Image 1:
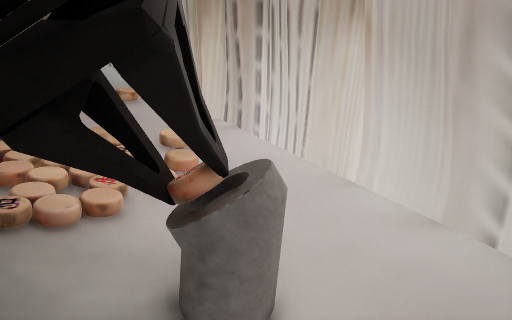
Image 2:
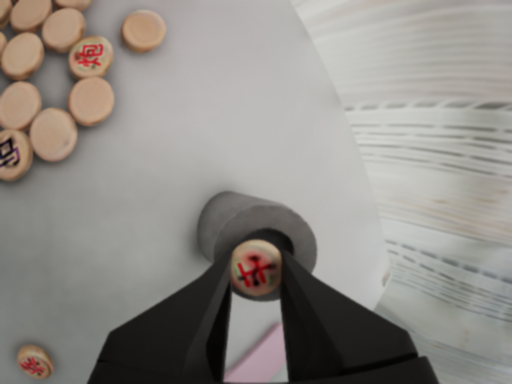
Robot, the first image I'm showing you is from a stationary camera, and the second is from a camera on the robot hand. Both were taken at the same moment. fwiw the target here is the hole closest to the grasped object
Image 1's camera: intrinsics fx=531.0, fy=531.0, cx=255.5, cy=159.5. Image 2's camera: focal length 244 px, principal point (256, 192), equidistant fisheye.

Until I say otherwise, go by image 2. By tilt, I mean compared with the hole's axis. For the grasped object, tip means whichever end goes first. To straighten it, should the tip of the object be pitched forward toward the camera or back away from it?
The tip should be pitched forward toward the camera.
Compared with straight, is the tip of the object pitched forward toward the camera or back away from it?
The tip is pitched back away from the camera.
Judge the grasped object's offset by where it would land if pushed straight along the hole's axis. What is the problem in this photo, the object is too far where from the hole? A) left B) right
A
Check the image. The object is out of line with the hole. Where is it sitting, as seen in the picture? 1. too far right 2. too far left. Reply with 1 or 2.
2
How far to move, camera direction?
1.6 mm toward the camera.
